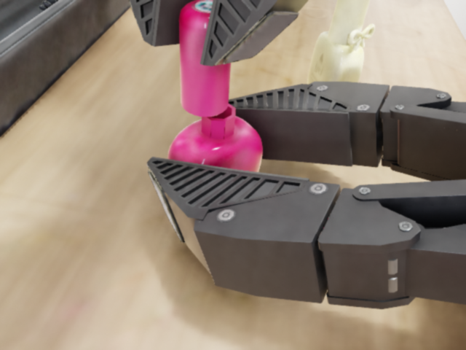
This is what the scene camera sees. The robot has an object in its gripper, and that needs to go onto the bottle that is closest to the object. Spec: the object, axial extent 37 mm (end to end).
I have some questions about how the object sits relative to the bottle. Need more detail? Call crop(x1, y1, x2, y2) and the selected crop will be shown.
crop(130, 0, 300, 170)
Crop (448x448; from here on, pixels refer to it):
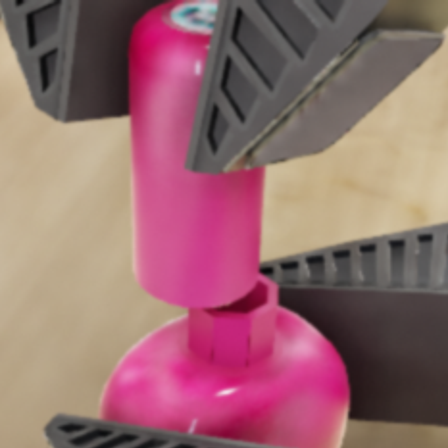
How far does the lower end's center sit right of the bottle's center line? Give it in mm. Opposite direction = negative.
-5.5
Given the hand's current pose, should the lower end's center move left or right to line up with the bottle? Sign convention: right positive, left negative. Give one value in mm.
5.5
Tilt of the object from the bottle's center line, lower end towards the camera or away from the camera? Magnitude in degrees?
Away, 1°
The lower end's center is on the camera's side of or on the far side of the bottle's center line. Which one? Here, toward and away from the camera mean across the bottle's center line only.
Far side
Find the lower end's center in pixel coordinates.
(196, 273)
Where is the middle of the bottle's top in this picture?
(234, 291)
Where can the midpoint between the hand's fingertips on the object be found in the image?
(184, 128)
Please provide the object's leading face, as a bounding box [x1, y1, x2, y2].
[133, 238, 258, 311]
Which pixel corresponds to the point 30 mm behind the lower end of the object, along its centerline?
(201, 69)
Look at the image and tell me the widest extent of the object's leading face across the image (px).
125 px
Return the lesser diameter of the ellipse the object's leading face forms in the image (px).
72 px
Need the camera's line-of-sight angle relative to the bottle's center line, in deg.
55°
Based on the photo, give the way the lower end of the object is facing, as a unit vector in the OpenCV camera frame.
[-0.07, 0.70, 0.71]
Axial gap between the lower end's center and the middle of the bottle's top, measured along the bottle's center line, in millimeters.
1.6 mm
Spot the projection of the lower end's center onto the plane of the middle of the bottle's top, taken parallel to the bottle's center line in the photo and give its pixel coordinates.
(196, 282)
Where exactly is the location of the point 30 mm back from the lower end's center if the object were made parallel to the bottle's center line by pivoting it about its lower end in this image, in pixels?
(201, 67)
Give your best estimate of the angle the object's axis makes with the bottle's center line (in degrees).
1°
